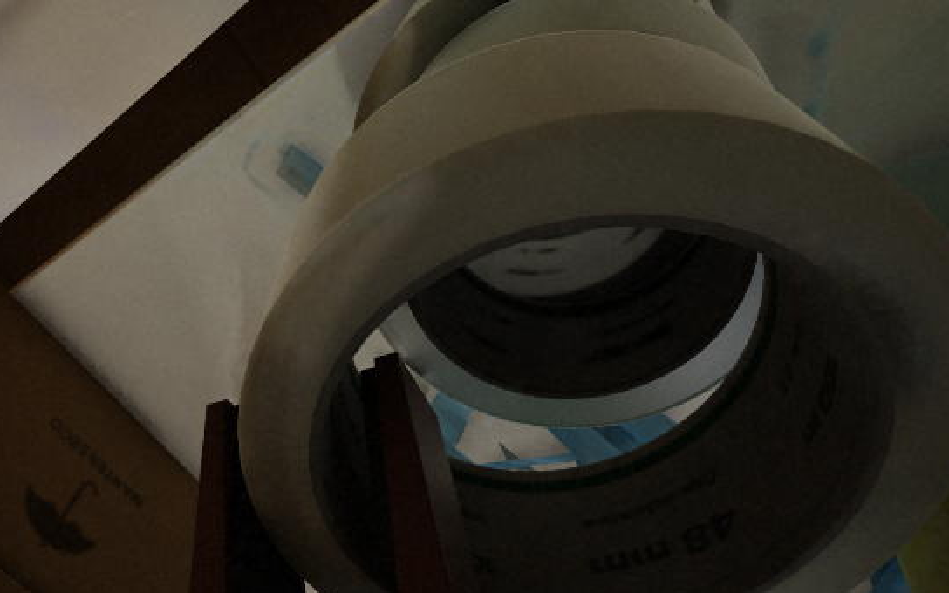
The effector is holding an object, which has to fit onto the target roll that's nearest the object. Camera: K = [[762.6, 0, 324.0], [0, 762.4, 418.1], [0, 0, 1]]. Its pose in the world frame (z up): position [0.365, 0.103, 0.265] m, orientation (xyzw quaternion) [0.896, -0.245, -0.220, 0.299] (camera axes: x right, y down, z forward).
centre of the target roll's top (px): [566, 267]
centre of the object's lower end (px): [544, 321]
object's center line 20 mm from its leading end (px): [557, 378]
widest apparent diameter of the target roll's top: 468 px
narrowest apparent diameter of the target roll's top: 393 px
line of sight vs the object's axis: 32°
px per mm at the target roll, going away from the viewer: 3.7
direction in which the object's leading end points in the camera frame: [0.11, -0.61, 0.79]
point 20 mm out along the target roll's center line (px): [564, 312]
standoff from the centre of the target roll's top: 36 mm
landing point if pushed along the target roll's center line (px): [550, 236]
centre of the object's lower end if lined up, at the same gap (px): [562, 355]
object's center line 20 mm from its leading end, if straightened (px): [540, 382]
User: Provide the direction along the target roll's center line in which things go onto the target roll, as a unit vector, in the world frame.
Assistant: [0.00, 0.00, -1.00]
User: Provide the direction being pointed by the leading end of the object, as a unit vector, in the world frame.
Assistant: [-0.15, 0.03, -0.99]
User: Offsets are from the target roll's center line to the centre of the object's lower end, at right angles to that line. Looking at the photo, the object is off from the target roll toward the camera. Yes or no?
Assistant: Yes
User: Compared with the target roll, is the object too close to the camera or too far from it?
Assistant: Too close
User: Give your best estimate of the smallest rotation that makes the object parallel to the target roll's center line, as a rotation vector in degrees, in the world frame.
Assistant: [-2, -9, 0]
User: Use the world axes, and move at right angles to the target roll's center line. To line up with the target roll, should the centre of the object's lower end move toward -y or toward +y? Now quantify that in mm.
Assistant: 9 mm -y
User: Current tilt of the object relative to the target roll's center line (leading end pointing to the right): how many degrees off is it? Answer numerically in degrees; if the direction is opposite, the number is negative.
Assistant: -9
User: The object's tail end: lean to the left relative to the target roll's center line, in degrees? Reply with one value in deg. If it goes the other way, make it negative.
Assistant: -9
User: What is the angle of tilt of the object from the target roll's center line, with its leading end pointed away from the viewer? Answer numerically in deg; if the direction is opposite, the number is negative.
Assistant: +3
